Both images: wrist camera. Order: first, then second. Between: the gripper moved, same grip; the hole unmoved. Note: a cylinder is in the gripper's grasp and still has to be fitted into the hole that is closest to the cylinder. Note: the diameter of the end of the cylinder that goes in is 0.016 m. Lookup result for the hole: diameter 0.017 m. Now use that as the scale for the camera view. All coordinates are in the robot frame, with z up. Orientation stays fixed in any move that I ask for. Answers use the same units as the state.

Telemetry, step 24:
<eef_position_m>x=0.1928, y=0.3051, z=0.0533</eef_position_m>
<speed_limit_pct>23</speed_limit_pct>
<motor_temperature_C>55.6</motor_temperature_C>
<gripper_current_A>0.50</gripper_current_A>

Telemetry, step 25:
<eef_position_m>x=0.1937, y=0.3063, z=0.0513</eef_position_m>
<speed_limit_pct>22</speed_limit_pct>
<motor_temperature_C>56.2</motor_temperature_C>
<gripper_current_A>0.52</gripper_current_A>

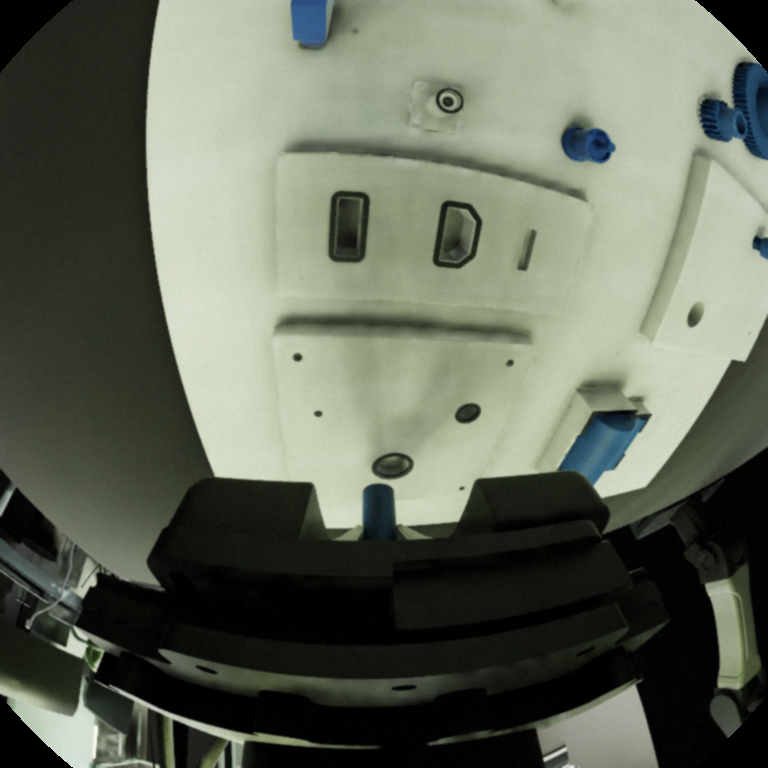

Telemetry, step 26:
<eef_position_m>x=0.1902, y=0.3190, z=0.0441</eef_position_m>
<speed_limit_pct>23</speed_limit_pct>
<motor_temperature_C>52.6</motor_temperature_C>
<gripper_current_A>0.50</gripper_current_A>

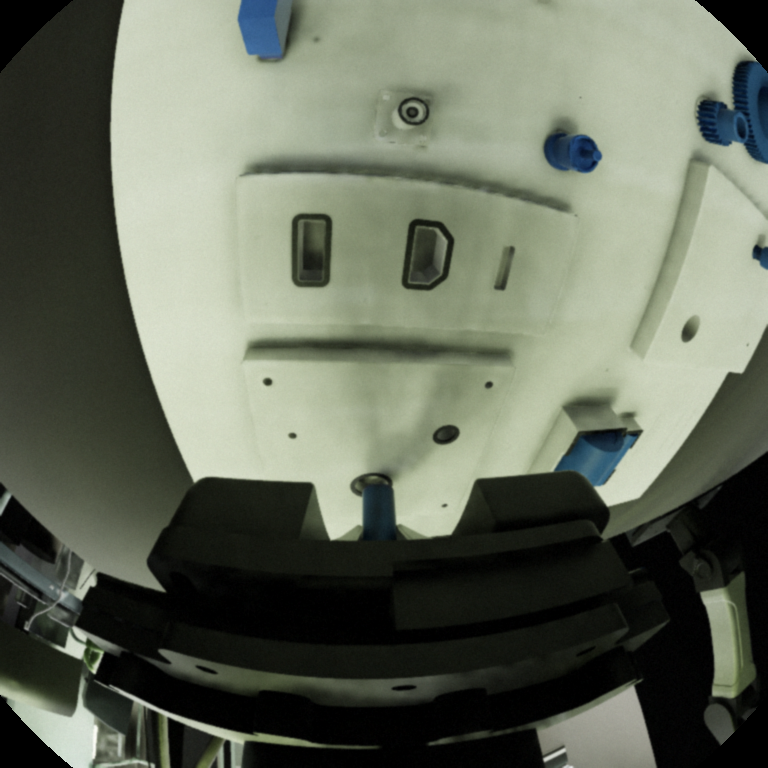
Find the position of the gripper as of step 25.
x=0.1937, y=0.3063, z=0.0513
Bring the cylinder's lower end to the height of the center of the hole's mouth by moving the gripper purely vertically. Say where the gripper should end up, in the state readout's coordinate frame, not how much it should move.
x=0.1902, y=0.3190, z=0.0376
